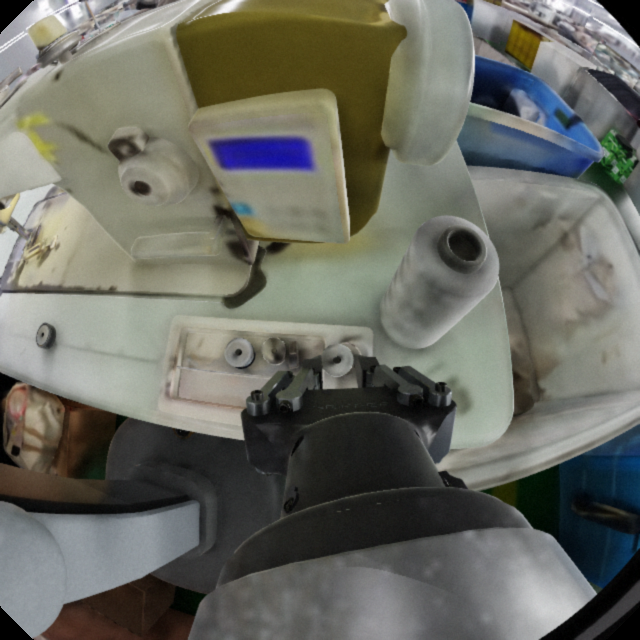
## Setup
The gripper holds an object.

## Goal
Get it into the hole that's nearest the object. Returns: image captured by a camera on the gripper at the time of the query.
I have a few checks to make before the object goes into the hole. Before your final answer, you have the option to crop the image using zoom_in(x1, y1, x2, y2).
zoom_in(290, 320, 390, 420)
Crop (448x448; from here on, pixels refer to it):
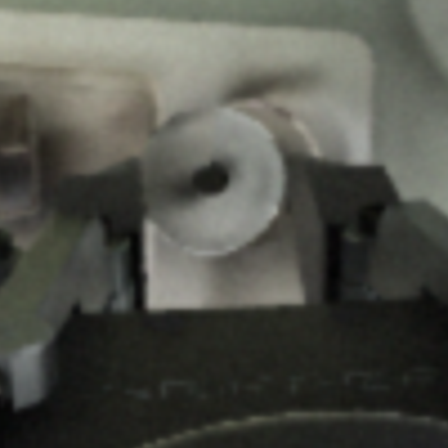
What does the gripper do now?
Tilt the object's top 6 deg toward the top of the picture, pivoting on its bottom. Shift the object 7.4 mm to the right and 2.5 mm toward the top of the picture. Then slide it straight in.
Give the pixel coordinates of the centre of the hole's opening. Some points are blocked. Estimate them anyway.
(248, 172)
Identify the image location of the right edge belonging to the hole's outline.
(323, 171)
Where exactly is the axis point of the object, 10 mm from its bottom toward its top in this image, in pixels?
(210, 178)
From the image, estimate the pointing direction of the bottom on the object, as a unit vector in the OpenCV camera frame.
[0.01, 0.23, 0.97]
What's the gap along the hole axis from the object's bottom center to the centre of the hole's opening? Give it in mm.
Can't tell exactly when looking along the axis: about 0 to 8 mm. A side view would help.
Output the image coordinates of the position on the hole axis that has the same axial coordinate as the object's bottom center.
(248, 170)
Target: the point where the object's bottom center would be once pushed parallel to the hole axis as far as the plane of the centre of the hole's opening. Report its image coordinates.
(207, 186)
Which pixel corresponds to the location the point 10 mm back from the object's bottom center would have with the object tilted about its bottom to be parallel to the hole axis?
(210, 173)
